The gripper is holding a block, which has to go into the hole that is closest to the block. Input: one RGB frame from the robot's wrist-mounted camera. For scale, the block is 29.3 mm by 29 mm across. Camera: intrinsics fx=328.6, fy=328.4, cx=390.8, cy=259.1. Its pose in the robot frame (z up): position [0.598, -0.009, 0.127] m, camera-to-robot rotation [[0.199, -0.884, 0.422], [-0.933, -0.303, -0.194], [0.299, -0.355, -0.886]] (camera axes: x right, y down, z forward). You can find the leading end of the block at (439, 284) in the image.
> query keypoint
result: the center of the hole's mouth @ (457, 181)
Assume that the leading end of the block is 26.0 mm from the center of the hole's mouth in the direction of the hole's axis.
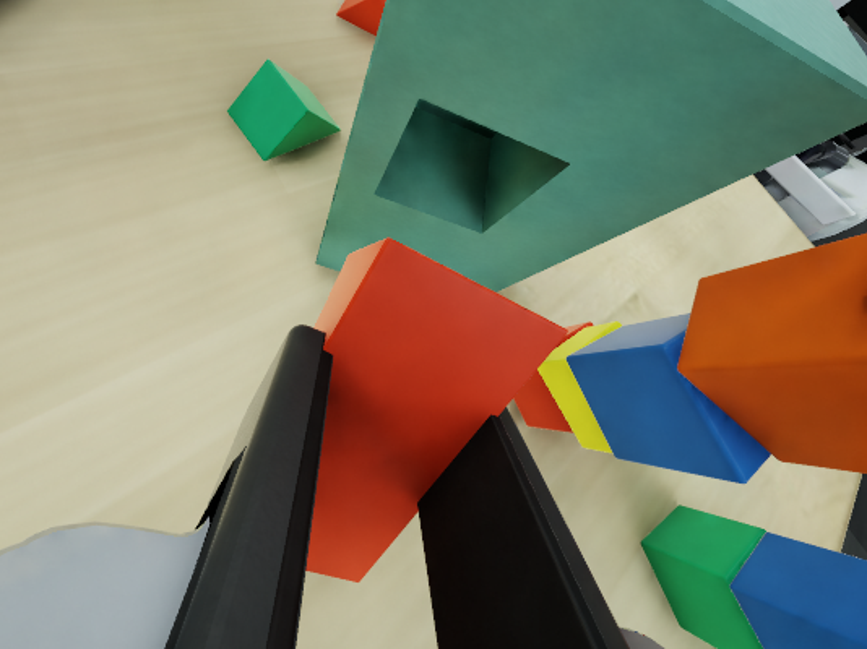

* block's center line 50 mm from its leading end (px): (309, 595)
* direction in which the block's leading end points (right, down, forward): [0.40, -0.90, 0.17]
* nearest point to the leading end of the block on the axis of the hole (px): (441, 293)
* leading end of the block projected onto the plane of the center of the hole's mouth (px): (456, 168)

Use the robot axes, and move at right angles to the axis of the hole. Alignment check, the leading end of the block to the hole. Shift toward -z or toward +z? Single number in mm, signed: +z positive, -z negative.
-3

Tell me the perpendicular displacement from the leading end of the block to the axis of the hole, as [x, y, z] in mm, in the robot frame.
[0.0, -2.1, -3.4]

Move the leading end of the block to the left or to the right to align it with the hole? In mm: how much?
right, 1 mm

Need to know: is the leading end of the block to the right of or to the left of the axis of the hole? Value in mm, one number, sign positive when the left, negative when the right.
1

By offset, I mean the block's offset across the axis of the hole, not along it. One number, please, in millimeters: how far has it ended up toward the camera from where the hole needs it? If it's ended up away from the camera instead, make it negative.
+4 mm

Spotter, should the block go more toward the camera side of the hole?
No

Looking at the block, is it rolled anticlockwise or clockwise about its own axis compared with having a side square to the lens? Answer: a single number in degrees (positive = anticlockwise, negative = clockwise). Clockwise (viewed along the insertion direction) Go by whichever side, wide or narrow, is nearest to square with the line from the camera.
-23

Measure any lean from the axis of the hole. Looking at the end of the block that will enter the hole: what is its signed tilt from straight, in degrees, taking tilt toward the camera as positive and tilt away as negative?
13°

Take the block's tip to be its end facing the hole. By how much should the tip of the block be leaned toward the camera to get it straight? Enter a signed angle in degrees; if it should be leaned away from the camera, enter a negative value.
-13°

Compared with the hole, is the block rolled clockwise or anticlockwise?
clockwise

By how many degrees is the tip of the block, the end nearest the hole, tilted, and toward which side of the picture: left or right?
14° to the right

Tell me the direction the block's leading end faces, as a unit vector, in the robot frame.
[0.95, -0.14, 0.29]

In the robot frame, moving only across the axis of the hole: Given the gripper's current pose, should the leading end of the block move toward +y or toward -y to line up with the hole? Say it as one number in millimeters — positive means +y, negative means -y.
-2
